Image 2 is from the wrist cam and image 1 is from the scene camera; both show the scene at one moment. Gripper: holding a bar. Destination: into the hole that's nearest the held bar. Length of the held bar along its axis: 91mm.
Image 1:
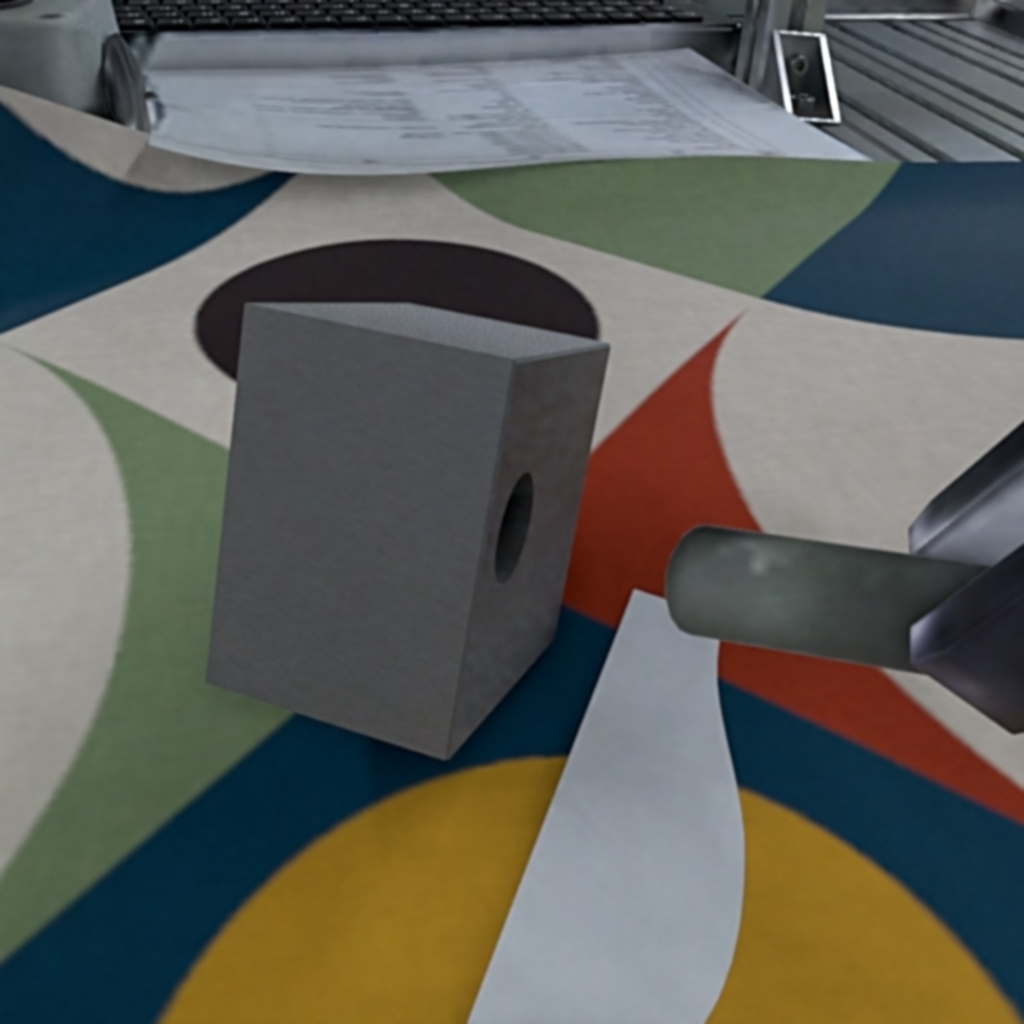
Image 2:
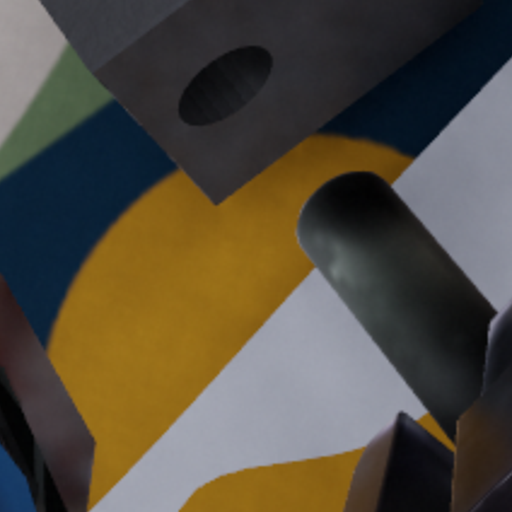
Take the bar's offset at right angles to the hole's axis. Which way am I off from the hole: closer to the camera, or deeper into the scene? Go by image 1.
Deeper into the scene.

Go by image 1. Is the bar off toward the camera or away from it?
away

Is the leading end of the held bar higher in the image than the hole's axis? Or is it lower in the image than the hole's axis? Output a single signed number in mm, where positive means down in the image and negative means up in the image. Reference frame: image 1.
1.1

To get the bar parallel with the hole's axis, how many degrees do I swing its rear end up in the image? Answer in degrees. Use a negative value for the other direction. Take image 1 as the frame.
-5
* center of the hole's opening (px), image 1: (514, 528)
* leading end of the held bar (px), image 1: (666, 575)
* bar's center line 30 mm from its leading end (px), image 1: (884, 609)
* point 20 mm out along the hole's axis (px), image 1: (646, 561)
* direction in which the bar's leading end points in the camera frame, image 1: [-0.95, -0.14, 0.26]
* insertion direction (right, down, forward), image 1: [-0.94, -0.23, 0.26]
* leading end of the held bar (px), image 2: (326, 193)
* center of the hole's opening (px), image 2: (226, 86)
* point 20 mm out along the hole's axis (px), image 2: (300, 184)
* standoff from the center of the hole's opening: 22.9 mm
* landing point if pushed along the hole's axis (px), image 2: (240, 82)
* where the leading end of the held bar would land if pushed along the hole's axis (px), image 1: (517, 537)
